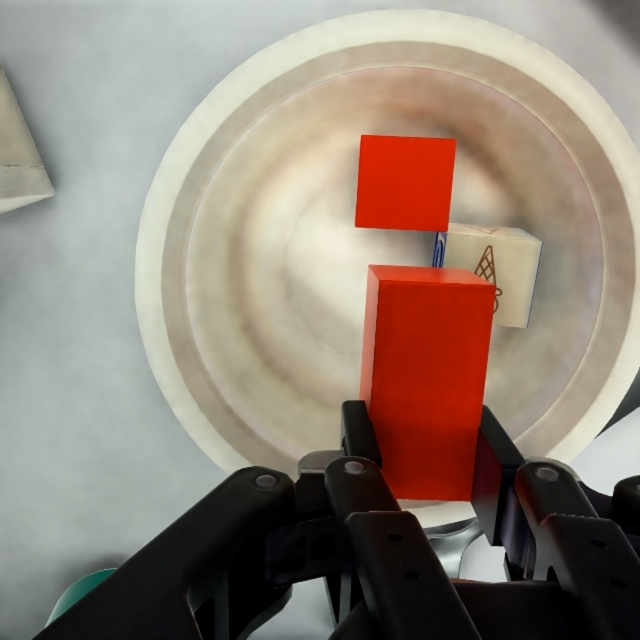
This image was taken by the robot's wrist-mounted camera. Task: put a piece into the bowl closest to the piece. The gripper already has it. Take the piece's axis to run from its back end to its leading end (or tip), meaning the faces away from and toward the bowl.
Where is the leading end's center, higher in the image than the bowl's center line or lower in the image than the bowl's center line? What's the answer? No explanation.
Lower
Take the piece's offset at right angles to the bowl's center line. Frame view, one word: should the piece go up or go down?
up
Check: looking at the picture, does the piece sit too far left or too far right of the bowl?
Too far right
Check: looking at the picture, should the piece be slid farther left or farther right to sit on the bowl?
Farther left
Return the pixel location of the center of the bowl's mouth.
[399, 296]
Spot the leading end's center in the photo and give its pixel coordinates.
[409, 362]
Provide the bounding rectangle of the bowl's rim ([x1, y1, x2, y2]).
[161, 43, 635, 508]
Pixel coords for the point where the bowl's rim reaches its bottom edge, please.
[392, 510]
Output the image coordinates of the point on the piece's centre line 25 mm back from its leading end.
[424, 390]
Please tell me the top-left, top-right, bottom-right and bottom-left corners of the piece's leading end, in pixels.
[367, 263], [466, 268], [447, 453], [355, 450]
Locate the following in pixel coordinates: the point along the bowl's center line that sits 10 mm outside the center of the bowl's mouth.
[404, 303]
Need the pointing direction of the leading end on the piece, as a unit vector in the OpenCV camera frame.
[-0.02, -0.23, 0.97]
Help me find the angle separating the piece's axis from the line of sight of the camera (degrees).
20 degrees
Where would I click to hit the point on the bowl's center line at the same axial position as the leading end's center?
[399, 296]
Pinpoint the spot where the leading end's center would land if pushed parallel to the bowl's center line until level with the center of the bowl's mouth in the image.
[408, 362]
